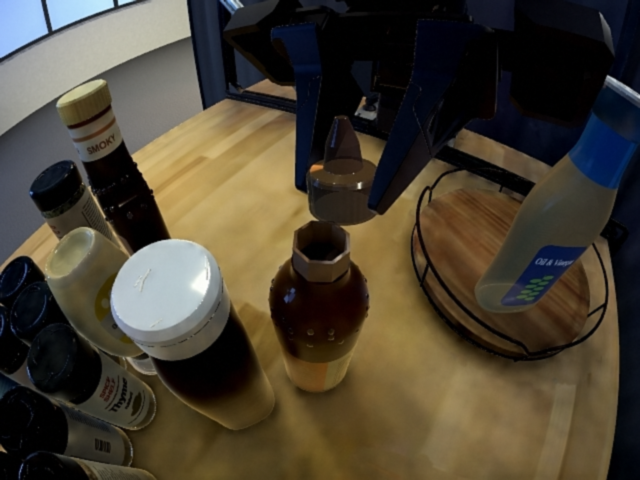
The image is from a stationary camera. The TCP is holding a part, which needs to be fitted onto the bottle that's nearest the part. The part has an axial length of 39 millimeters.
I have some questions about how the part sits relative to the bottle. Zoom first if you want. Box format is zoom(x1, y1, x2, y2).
zoom(250, 100, 460, 310)
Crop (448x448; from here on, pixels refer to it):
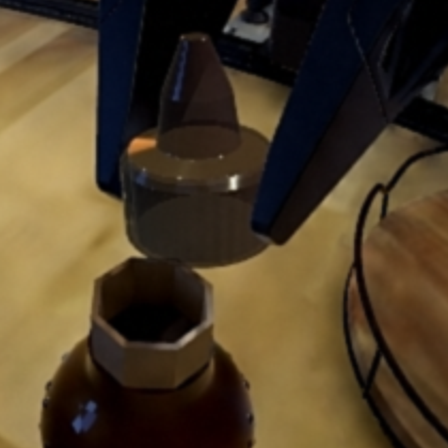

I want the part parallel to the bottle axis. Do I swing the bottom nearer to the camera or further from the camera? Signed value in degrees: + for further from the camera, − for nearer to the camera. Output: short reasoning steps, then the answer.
If it were straight, the part would be seen about 48° from end-on
It's seen about 59° from end-on
Its top leans 59 - 48 = 11° further from the camera, so its bottom points nearer to the camera
=> 11

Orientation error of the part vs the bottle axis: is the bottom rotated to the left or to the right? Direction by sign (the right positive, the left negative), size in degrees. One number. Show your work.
Bottom at (201, 225)
30 mm back along its center line: (196, 82)
If it were straight, that would be at (215, 96)
The difference has a component of 18.6 px to the left
At about 5.76 px/mm, that's 18.6 / 5.76 = 3.2 mm
Its top leans asin(3.2 / 30) = 6° that way, so its bottom points to the right
=> 6

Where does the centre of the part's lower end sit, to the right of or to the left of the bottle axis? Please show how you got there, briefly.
Bottom at (201, 225), bottle at (152, 300)
Gap along the axis ≈ 7.3 mm
Pushed straight on, it lands at (199, 252)
Its miss has a component of 42.4 px to the right
Scale that way ≈ 5.01 px/mm
Offset = 42.4 / 5.01 = 8.5 mm
=> right

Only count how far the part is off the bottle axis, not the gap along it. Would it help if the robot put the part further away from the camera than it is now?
No

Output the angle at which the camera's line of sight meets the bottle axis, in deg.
41°

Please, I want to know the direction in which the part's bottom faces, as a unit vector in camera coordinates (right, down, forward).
[0.07, 0.79, 0.61]

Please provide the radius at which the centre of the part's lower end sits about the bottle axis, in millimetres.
16.6 mm
